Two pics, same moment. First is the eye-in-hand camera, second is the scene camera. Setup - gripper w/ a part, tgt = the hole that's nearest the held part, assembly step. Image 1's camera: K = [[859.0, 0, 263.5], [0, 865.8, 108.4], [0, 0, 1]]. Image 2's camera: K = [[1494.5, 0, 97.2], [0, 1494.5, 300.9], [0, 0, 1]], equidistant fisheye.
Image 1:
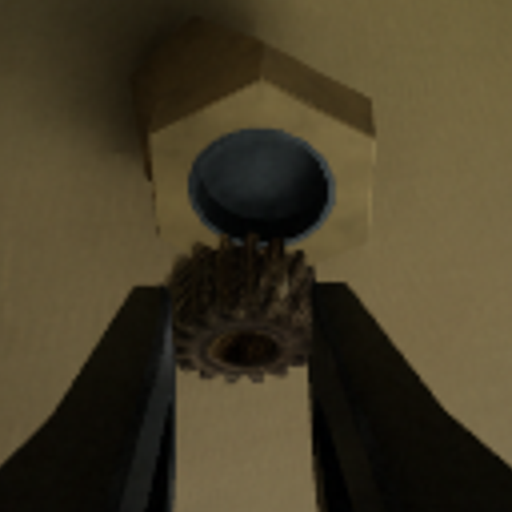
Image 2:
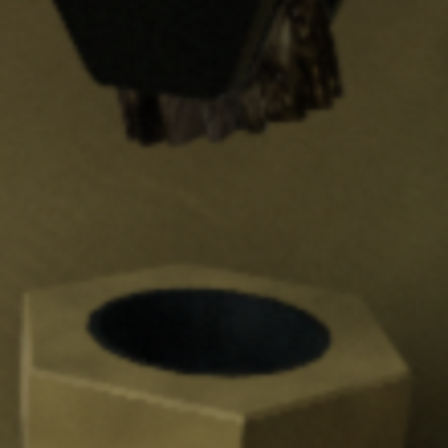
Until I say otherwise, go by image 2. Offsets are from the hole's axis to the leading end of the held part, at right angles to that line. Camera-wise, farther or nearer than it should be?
Farther

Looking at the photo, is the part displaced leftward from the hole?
No

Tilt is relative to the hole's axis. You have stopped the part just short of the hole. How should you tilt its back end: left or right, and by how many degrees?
Right, 15°

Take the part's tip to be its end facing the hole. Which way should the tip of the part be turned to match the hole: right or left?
Left

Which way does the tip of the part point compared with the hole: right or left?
Right
